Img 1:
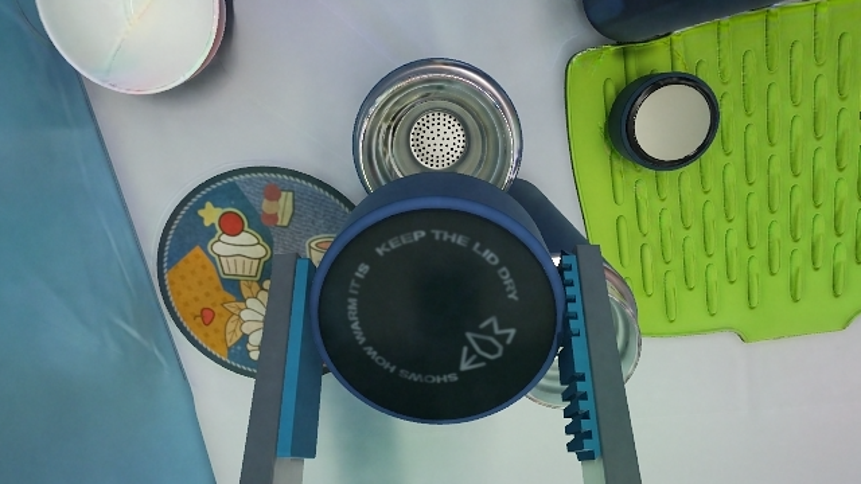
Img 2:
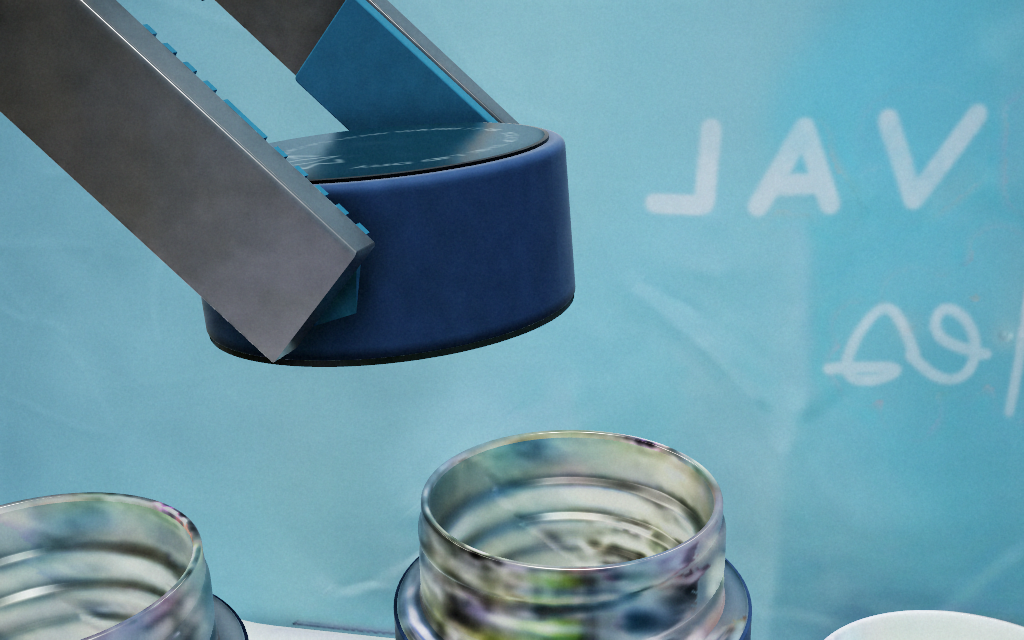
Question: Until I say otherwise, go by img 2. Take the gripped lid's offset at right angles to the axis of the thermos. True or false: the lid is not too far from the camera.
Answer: False
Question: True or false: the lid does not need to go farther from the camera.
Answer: True
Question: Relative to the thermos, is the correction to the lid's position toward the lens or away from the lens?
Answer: Toward the lens
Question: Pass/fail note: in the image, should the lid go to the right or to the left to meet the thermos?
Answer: To the right
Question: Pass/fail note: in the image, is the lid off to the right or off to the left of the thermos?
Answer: Off to the left
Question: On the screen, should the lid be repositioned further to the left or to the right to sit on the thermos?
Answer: It should be repositioned further to the right.
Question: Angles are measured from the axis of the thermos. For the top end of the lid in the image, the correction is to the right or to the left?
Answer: right
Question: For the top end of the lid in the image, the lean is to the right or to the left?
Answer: left
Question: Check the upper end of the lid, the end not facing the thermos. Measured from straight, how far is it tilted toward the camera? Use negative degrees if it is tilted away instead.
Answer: -2.6°
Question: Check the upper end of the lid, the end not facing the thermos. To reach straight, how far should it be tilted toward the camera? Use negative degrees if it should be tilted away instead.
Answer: 2.6°
